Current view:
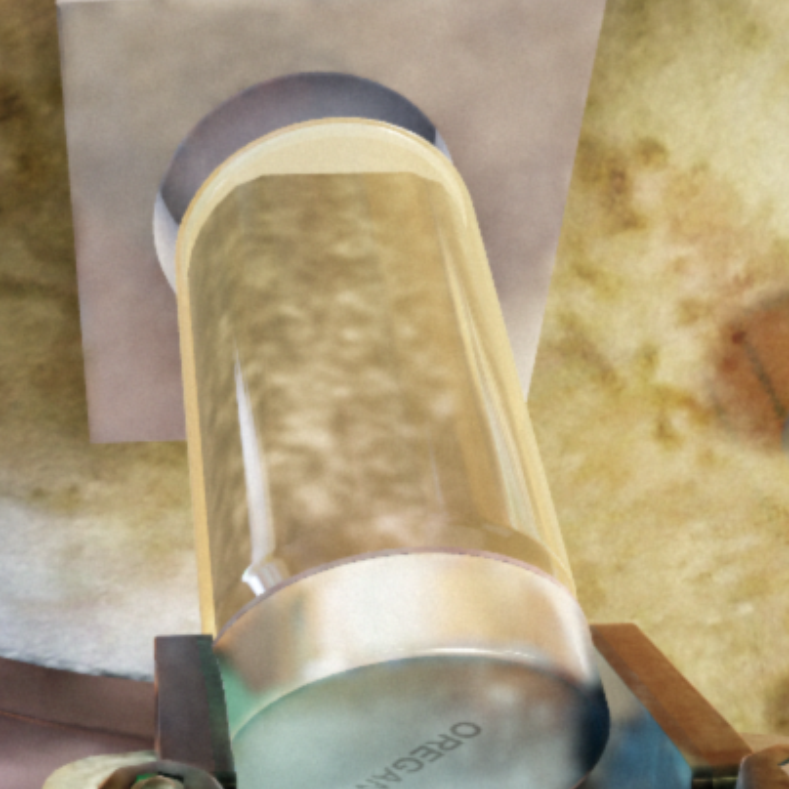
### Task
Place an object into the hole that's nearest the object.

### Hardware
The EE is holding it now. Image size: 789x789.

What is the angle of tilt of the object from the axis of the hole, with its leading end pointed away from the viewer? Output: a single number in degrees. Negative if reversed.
-9
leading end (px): (320, 239)
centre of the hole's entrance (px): (303, 221)
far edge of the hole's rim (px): (323, 346)
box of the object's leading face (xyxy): [178, 111, 465, 347]
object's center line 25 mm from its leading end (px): (339, 354)
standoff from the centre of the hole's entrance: 7.0 mm
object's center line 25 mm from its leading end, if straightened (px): (335, 333)
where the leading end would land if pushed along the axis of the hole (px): (316, 215)
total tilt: 9 deg
